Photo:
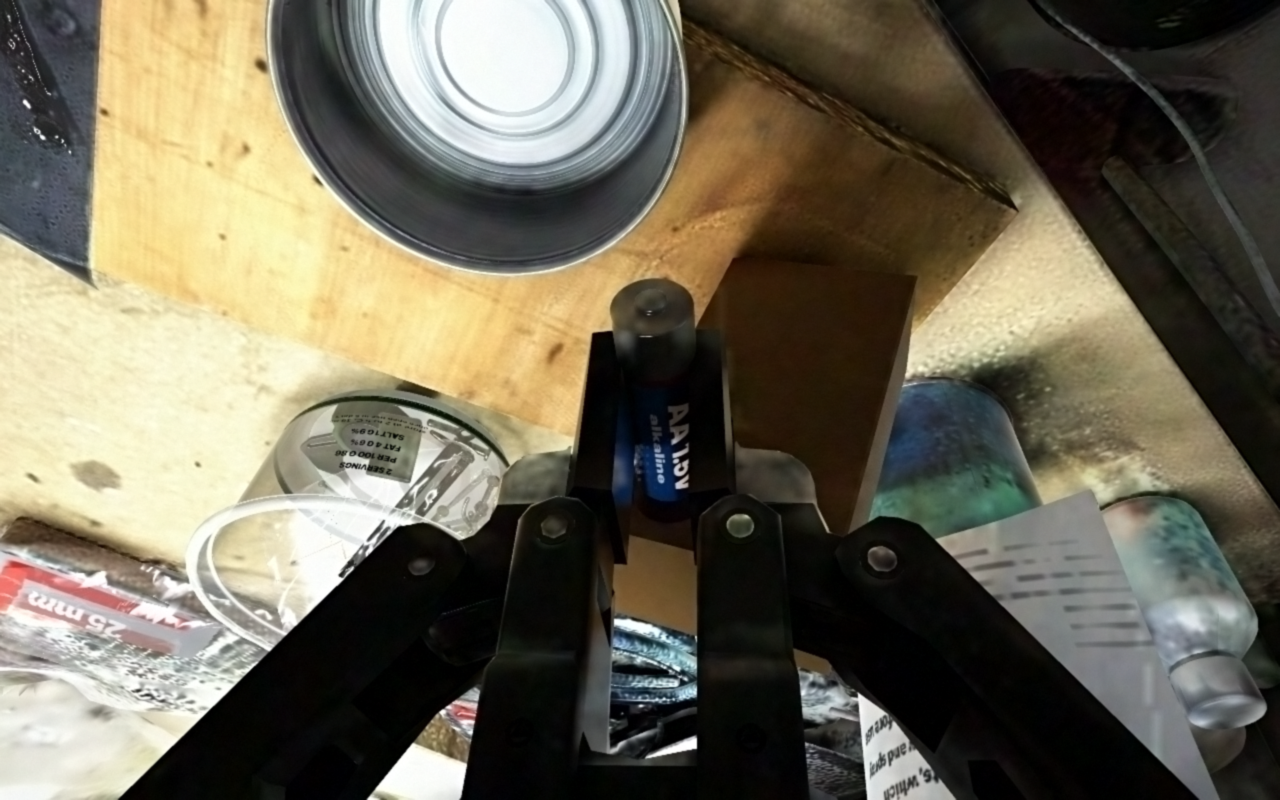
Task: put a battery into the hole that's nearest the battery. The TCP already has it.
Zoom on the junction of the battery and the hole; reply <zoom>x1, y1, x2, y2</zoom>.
<zoom>590, 250, 880, 540</zoom>
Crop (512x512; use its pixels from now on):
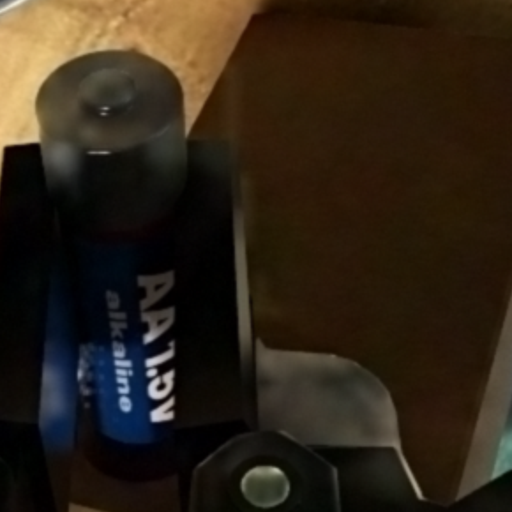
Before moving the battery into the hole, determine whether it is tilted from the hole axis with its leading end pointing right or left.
left
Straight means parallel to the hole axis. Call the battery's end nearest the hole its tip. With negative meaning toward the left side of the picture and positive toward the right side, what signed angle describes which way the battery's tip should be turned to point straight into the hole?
+3°
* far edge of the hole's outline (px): (135, 376)
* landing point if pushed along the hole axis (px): (143, 415)
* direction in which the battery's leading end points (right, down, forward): [0.09, 0.64, 0.76]
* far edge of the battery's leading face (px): (131, 351)
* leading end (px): (140, 397)
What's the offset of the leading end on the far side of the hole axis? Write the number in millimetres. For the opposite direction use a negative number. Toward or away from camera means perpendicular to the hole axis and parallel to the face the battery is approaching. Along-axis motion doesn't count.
1.8
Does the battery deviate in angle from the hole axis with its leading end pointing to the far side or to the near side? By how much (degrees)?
6° to the far side
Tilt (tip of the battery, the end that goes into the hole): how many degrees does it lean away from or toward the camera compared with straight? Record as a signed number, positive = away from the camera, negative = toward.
6°
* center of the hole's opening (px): (144, 426)
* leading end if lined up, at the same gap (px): (141, 408)
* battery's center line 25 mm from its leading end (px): (126, 262)
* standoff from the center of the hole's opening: 3.5 mm
